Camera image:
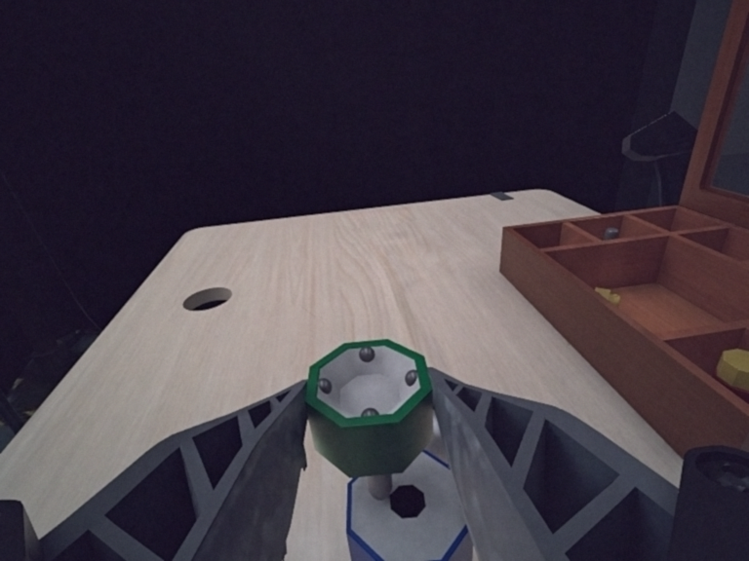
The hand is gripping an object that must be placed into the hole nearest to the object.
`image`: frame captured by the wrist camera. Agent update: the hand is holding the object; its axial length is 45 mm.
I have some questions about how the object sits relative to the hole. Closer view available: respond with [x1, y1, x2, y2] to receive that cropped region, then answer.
[320, 400, 440, 520]
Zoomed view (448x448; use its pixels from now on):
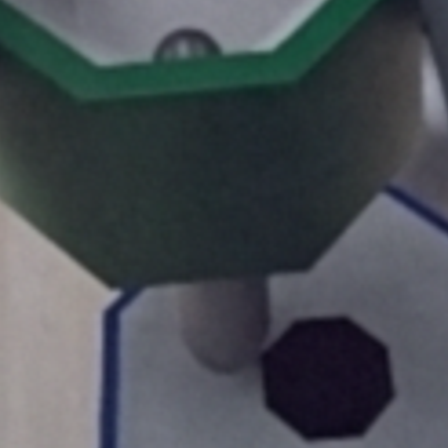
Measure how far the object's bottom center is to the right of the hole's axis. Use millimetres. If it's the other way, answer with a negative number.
-7.8
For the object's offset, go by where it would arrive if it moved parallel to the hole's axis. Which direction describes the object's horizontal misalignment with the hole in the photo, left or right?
Left
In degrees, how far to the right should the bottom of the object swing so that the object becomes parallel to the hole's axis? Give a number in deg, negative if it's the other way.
-0.2
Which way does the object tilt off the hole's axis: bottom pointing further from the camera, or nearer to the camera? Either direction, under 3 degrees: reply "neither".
neither
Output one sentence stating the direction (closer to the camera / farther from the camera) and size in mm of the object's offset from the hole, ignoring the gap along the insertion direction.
The object is 2.6 mm farther from the camera.
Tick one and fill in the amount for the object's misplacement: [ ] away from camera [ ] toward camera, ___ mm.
Away from camera, 2.6 mm
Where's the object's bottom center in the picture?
(226, 342)
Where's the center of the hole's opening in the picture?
(327, 376)
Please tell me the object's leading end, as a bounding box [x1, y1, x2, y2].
[186, 305, 267, 382]
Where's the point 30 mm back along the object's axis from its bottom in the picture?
(197, 74)
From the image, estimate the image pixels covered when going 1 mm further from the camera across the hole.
12.1
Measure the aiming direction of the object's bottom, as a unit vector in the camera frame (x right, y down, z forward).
[0.08, 0.88, 0.47]
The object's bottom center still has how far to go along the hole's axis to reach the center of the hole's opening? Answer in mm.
1.3 mm
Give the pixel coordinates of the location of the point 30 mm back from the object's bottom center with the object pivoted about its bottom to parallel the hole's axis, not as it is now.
(198, 70)
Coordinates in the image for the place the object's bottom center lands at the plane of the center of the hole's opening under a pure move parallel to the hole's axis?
(228, 353)
